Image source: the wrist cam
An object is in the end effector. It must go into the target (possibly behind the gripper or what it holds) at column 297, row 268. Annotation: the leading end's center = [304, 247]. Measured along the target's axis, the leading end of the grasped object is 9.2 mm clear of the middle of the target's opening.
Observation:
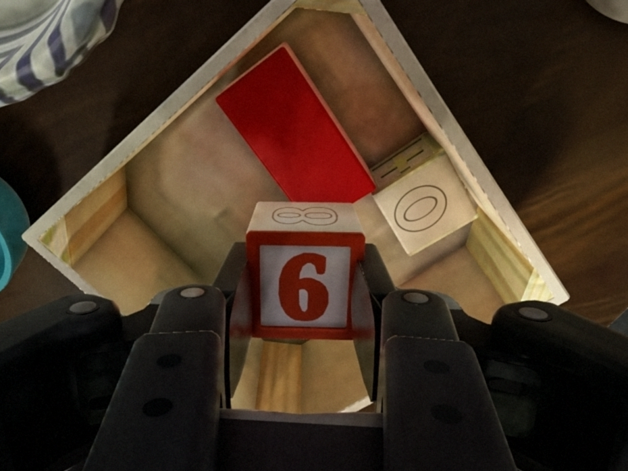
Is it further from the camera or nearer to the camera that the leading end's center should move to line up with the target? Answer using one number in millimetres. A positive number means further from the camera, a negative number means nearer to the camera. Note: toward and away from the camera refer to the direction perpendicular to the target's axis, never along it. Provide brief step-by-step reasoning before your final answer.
Leading end at [304, 247], target at [297, 268]
Gap along the axis ≈ 9.2 mm
Pushed straight in, it lands at [304, 235]
Its miss has a component of 33.2 px nearer to the camera
Scale that way ≈ 2.71 px/mm
Offset = 33.2 / 2.71 = 12.3 mm
So: 12.3

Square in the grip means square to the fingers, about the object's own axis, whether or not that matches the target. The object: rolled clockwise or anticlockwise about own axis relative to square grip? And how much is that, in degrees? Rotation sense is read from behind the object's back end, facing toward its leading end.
0°

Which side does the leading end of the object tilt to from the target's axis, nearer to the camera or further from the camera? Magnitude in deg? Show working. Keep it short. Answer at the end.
Leading end at [304, 247]
20 mm back along its center line: [303, 273]
If it were straight, that would be at [303, 281]
The difference has a component of 7.5 px nearer to the camera
At about 3.24 px/mm, that's 7.5 / 3.24 = 2.3 mm
Its back end leans asin(2.3 / 20) = 7° that way, so its leading end points further from the camera
So: Further, 7°

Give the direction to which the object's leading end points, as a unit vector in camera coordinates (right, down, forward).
[0.05, -0.36, 0.93]

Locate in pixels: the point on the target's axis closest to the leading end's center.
[296, 282]
